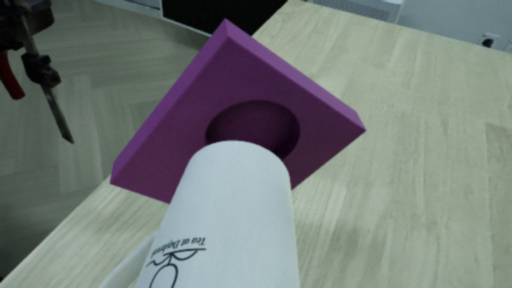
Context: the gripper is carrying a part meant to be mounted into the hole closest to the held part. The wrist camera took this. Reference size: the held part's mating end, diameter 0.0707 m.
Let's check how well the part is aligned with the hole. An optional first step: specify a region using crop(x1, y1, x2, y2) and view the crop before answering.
crop(120, 8, 400, 288)
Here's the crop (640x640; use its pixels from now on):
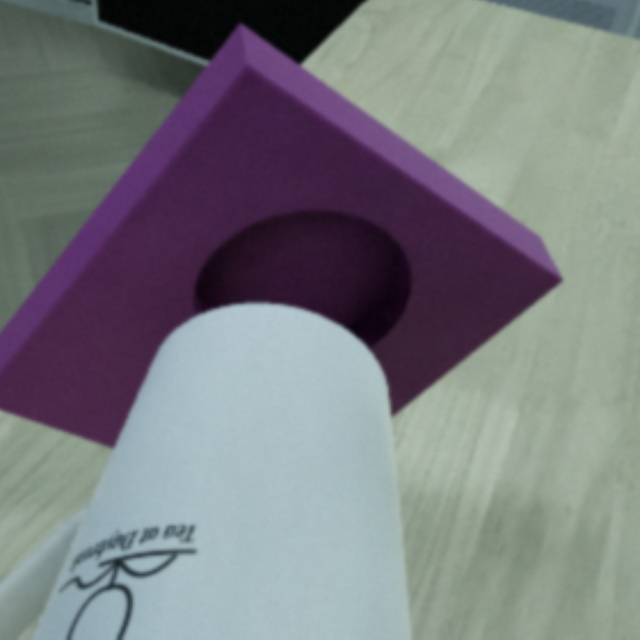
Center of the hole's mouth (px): (304, 298)
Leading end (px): (271, 388)
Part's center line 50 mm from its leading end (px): (245, 534)
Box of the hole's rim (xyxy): [193, 210, 411, 371]
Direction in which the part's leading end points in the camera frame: [0.09, -0.65, 0.76]
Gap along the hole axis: 38.4 mm
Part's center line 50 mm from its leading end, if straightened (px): (292, 541)
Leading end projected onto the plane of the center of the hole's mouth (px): (259, 298)
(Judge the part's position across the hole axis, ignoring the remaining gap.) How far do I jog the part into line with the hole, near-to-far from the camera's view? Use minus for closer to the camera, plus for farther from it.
+3.0 mm
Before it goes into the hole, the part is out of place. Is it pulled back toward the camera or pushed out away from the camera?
Pulled back
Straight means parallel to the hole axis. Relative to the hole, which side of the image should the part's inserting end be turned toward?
Left
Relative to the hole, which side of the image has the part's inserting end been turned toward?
Right
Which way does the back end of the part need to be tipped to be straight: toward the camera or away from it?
The back end needs to be tipped away from the camera.
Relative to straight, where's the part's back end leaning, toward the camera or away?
It's leaning toward the camera.
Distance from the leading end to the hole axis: 14.7 mm
